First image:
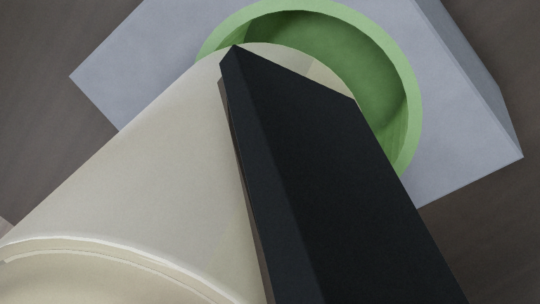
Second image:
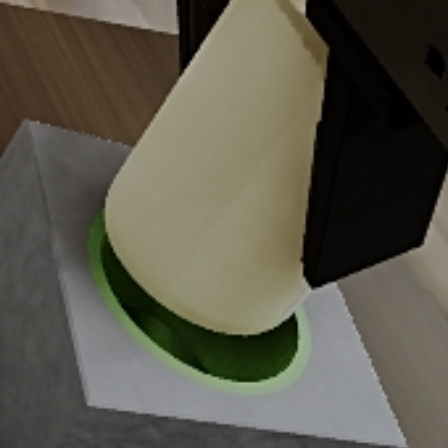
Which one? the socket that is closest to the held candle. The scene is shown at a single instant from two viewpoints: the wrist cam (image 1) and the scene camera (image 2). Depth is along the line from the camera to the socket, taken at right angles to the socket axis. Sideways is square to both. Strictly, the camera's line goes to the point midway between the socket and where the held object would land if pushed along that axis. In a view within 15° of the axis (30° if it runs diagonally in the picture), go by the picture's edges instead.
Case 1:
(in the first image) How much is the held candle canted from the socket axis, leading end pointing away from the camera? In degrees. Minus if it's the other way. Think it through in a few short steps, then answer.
If it were straight, the held candle would be seen about 31° from end-on
It's seen about 31° from end-on
Its tail end leans 31 - 31 = 0°
So: 0

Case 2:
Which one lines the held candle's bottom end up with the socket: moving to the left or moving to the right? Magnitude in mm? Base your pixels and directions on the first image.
Right, 4.3 mm

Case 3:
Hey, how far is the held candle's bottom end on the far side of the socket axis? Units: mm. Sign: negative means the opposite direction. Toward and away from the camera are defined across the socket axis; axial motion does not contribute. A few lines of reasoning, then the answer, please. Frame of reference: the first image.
The first image: leading end at (267,137), socket at (299,116)
The second image: leading end at (198,252), socket at (202,288)
Let g be the gap along the axis, d the offset away from the first image's camera, and s the offset to the right in the first image
s ≈ -4.3 mm
In the first image it looks 8.0 mm out along the axis: 0.46 g + 0.89 d + 0.03 s = 8.0
In the second image it looks 5.7 mm out along the axis: 0.81 g + 0.23 d - 0.53 s = 5.7
Solving: g = 1.9 mm, d = 8.1 mm
So: +8.1

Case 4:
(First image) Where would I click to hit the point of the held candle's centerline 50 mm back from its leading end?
(193,274)

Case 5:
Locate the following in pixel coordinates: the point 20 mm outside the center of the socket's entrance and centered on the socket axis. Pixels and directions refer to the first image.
(279,155)

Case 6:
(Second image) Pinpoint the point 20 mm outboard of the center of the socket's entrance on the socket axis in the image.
(248,228)

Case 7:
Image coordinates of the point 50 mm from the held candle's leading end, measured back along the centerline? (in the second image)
(315,94)

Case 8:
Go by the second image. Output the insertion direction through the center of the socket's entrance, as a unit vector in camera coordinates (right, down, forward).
[-0.49, 0.70, 0.51]

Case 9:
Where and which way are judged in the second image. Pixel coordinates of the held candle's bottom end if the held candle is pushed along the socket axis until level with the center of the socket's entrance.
(194,257)

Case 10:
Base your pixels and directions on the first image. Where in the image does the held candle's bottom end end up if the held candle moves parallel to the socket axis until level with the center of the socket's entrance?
(269,134)

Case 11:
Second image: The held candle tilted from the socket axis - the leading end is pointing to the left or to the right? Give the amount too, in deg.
Right, 1°

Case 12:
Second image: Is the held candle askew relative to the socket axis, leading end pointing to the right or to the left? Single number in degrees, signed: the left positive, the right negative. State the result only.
-1

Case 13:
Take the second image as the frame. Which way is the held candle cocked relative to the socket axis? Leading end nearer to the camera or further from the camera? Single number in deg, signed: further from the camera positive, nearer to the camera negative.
+1
